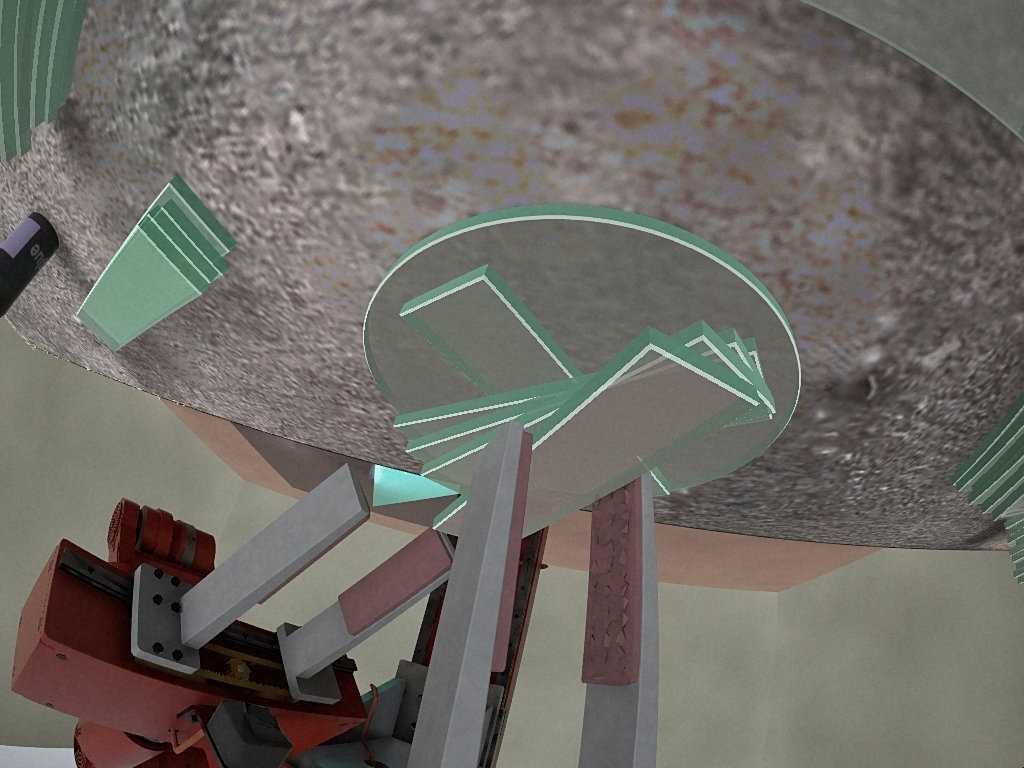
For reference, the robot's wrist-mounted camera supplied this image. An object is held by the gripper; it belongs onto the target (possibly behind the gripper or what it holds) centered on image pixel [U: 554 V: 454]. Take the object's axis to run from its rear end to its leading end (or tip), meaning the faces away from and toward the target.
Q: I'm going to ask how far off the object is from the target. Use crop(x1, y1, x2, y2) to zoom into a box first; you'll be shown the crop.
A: crop(270, 150, 850, 730)
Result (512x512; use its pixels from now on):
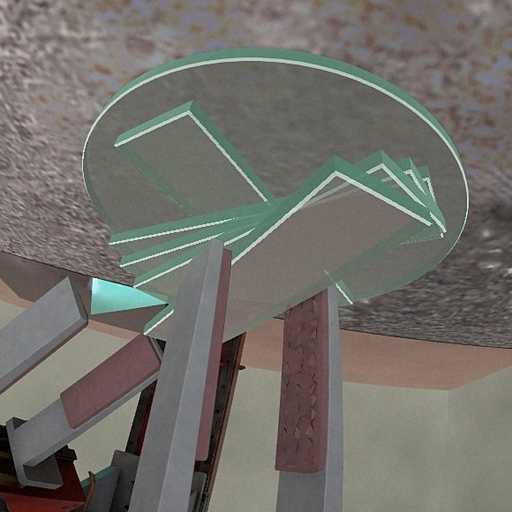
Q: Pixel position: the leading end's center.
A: [245, 288]
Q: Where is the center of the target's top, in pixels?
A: [250, 268]
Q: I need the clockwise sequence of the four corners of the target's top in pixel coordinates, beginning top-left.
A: [132, 287], [382, 163], [445, 228], [189, 313]
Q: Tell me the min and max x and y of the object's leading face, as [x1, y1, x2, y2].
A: [145, 154, 428, 342]
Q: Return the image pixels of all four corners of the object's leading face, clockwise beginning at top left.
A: [145, 324], [334, 154], [428, 209], [206, 342]
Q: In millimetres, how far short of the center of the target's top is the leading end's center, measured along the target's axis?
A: 7.3 mm
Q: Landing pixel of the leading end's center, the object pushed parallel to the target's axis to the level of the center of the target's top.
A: [249, 268]
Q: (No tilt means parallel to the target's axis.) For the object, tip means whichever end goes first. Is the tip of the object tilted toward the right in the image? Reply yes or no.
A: no
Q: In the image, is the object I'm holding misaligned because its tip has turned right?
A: No
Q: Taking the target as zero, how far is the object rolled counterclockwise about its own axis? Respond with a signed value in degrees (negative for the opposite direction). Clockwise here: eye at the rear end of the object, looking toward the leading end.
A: 10.6
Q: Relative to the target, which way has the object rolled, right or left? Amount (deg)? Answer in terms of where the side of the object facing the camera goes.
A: left, 10.6 degrees
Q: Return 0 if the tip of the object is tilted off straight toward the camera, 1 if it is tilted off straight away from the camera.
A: 1
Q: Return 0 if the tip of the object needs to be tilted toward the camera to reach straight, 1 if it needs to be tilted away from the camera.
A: 0
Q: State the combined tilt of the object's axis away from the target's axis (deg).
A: 5.5 degrees
